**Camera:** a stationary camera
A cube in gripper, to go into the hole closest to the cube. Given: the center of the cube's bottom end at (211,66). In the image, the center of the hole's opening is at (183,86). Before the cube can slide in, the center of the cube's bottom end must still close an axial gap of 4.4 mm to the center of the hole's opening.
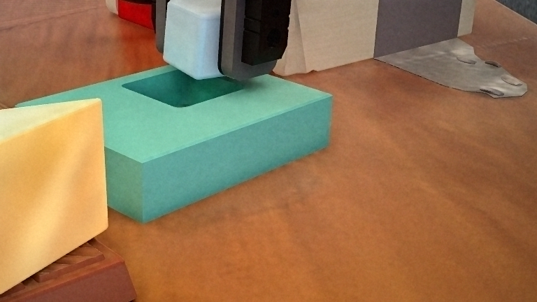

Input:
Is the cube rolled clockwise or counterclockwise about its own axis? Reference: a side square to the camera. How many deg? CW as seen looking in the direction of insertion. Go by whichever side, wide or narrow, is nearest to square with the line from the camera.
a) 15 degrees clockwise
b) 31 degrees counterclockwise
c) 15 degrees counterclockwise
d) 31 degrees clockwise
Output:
b

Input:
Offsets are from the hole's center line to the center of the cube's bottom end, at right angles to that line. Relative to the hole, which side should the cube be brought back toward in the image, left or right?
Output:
Left

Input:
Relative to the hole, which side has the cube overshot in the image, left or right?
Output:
Right

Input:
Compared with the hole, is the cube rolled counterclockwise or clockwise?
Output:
Clockwise

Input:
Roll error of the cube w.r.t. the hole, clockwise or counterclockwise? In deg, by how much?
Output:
14 degrees clockwise

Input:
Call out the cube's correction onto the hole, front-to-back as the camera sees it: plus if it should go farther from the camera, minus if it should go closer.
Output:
-9.2 mm

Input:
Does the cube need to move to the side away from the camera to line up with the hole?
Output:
No

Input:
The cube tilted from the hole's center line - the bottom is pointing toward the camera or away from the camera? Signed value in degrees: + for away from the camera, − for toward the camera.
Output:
0

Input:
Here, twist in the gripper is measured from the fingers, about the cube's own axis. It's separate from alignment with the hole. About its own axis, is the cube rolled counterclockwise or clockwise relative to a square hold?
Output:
Clockwise

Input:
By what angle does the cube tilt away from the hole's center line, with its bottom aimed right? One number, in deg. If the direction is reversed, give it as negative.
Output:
-1

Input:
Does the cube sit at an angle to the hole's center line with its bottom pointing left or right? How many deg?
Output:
1 degree left

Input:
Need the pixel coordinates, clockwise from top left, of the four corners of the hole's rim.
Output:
(117,85), (186,67), (248,87), (179,109)

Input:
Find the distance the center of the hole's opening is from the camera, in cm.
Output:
29.2 cm

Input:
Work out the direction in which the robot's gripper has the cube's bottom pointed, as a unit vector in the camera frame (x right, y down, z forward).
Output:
[-0.06, 0.92, 0.38]

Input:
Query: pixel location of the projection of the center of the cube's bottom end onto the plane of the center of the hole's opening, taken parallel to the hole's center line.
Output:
(211,78)

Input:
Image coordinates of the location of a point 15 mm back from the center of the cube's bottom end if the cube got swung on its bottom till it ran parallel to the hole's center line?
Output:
(212,23)

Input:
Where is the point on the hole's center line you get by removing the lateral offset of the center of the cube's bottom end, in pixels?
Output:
(183,74)
